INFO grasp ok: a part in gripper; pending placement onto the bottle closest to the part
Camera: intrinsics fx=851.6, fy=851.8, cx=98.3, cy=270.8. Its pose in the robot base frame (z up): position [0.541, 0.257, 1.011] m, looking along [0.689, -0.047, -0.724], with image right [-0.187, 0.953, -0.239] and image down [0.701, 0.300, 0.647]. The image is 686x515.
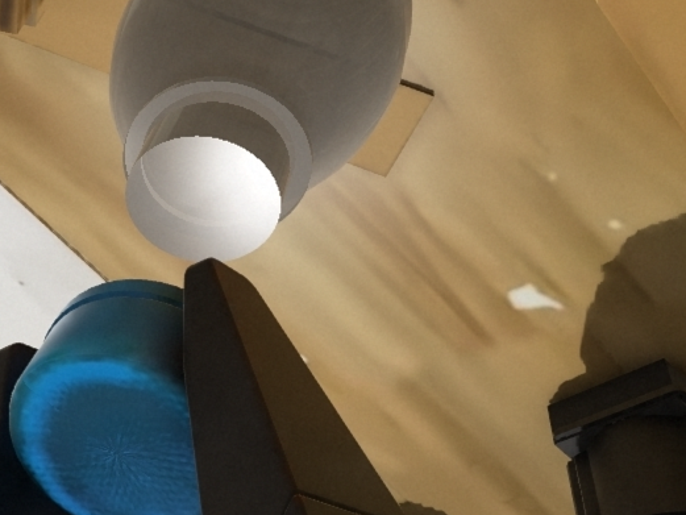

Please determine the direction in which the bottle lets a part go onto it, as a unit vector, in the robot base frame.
[0.00, 0.00, -1.00]
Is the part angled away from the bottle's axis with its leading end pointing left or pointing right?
right
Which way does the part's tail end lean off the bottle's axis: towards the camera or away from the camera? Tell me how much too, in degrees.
towards, 9 degrees
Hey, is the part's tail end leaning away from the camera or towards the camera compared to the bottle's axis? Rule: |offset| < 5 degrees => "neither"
towards
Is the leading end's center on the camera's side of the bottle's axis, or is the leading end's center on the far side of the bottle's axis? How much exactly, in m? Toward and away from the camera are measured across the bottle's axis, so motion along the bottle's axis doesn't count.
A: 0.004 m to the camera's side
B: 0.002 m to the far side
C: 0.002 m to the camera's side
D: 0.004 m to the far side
D
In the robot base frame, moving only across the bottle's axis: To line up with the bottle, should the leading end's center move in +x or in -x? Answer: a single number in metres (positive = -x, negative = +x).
+0.004
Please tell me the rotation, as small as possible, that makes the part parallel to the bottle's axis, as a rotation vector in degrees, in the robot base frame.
[-8, 9, 0]
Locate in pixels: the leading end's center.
(153, 377)
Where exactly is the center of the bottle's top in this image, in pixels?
(201, 203)
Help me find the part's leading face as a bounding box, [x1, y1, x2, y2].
[48, 278, 267, 464]
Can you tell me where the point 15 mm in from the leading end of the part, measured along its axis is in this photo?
(120, 447)
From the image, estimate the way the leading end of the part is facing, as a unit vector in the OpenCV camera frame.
[0.33, -0.49, 0.81]
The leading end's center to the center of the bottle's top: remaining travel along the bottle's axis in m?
0.036 m
